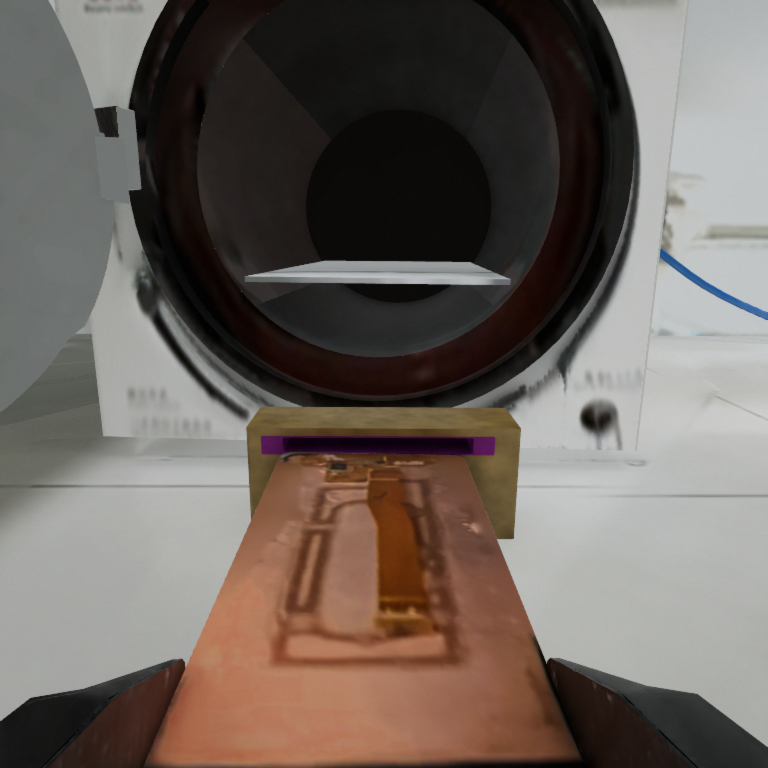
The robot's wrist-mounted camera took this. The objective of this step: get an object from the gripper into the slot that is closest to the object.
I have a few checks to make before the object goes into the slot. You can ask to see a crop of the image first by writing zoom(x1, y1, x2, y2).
zoom(110, 290, 550, 730)
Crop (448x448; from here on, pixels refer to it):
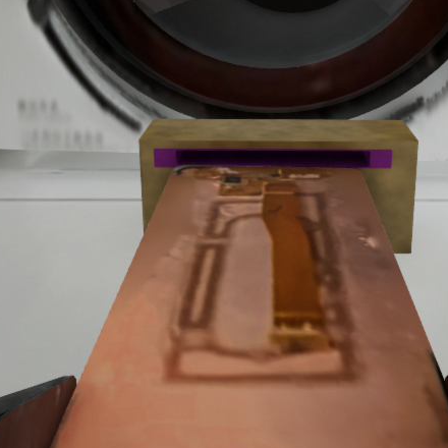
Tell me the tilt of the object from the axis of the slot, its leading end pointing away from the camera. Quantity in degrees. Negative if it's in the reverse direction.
0
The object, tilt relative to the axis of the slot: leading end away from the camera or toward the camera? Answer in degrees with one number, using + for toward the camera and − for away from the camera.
0
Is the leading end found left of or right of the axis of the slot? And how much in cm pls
left, 0.2 cm
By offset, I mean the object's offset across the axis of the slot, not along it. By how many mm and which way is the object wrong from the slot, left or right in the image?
2 mm left
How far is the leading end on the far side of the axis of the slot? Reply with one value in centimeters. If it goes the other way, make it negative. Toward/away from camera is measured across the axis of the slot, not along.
0.4
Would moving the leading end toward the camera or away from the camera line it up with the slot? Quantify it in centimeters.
toward, 0.4 cm
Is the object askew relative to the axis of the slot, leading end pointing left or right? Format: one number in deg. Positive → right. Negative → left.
0
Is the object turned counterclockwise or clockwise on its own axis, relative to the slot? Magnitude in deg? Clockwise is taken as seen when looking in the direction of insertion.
clockwise, 1 degree
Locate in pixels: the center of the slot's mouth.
[273, 158]
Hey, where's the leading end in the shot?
[267, 169]
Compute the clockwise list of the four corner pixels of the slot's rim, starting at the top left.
[175, 150], [370, 151], [369, 166], [176, 165]
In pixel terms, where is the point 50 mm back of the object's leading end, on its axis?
[266, 227]
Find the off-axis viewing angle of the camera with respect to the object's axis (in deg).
21 degrees
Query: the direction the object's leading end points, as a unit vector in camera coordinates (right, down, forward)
[-0.01, -0.24, 0.97]
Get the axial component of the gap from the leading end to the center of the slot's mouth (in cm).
0.1 cm
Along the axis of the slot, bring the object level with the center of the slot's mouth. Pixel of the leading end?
[267, 168]
